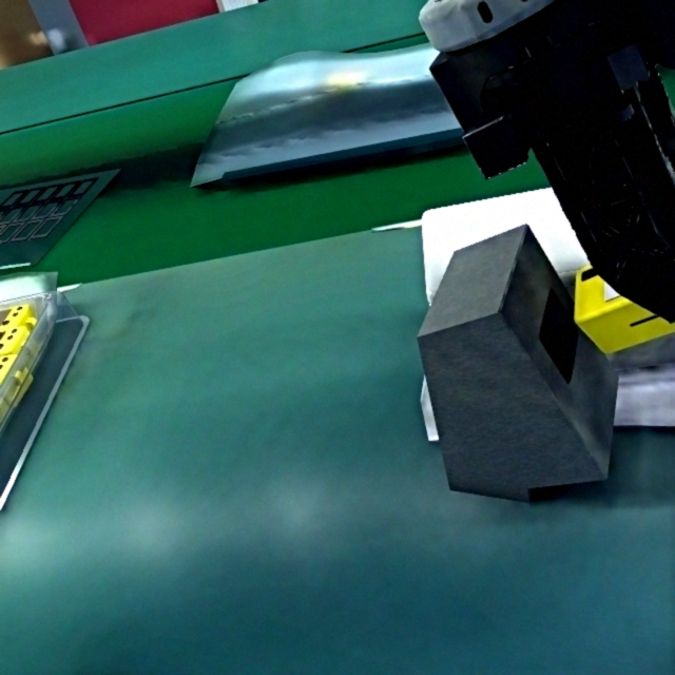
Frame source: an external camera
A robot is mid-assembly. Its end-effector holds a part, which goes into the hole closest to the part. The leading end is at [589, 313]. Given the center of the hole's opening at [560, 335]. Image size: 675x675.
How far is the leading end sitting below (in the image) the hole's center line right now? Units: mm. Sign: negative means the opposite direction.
-5

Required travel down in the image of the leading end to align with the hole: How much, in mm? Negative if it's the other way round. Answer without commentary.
5

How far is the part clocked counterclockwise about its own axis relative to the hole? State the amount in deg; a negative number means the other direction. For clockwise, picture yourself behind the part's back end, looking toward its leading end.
9

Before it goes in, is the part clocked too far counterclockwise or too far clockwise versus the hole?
counterclockwise

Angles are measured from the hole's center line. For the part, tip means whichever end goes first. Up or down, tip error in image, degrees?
Down 6°

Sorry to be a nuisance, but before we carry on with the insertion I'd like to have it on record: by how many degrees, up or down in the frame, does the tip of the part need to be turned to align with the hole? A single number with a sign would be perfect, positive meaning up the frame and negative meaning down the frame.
+6°

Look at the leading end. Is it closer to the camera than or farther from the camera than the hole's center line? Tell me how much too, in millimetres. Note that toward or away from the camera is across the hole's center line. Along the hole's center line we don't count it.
farther, 10 mm

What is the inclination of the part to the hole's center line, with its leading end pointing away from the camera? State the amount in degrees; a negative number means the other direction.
4

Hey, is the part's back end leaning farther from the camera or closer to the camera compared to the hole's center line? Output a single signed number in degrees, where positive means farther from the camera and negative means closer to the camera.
-4
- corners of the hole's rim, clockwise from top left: [550, 285], [579, 333], [569, 387], [537, 337]
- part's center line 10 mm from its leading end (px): [616, 302]
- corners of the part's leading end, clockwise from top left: [574, 270], [604, 304], [604, 356], [571, 322]
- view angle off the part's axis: 68°
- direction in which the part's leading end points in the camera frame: [-0.67, 0.33, 0.67]

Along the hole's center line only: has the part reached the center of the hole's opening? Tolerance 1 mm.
no
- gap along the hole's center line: 8 mm
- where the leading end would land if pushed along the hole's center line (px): [566, 319]
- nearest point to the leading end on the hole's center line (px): [583, 329]
